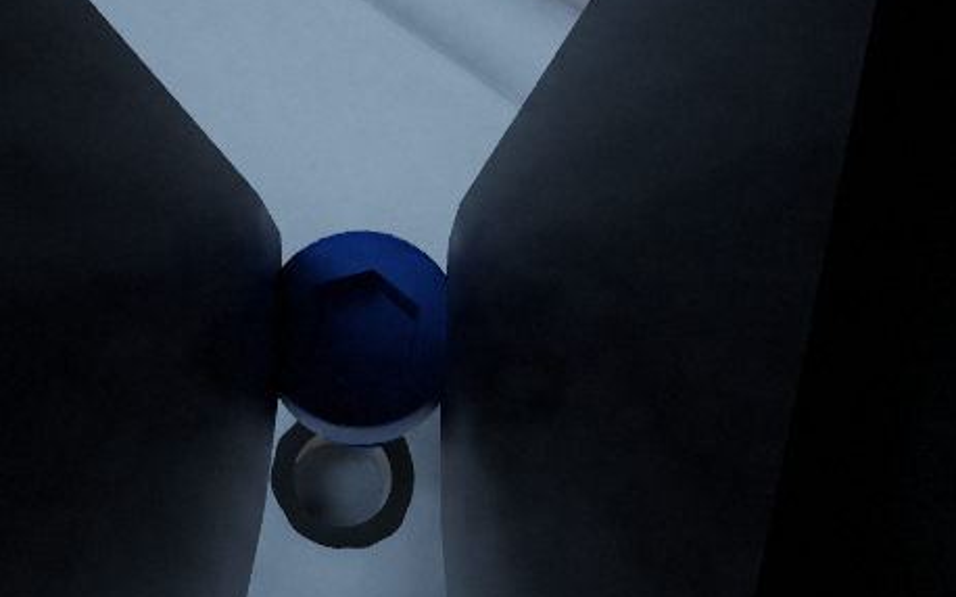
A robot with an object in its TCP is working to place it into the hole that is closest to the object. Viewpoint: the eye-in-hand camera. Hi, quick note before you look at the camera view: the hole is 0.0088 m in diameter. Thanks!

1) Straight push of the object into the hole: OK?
No. Tilt the object's back end 6° right, pivoting on its lower end. Shift the object 3.7 mm down in the image. Then slide it straight in.
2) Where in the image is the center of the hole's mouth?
(343, 475)
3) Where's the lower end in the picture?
(364, 396)
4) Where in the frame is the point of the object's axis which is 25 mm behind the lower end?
(361, 336)
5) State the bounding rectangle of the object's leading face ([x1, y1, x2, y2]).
[313, 345, 416, 448]
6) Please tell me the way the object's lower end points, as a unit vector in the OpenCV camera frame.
[-0.01, 0.30, 0.95]
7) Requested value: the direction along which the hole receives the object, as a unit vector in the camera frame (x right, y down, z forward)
[-0.12, 0.32, 0.94]
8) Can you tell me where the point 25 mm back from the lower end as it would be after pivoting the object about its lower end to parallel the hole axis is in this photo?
(402, 326)
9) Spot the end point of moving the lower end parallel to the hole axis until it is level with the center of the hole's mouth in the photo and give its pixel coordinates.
(344, 434)
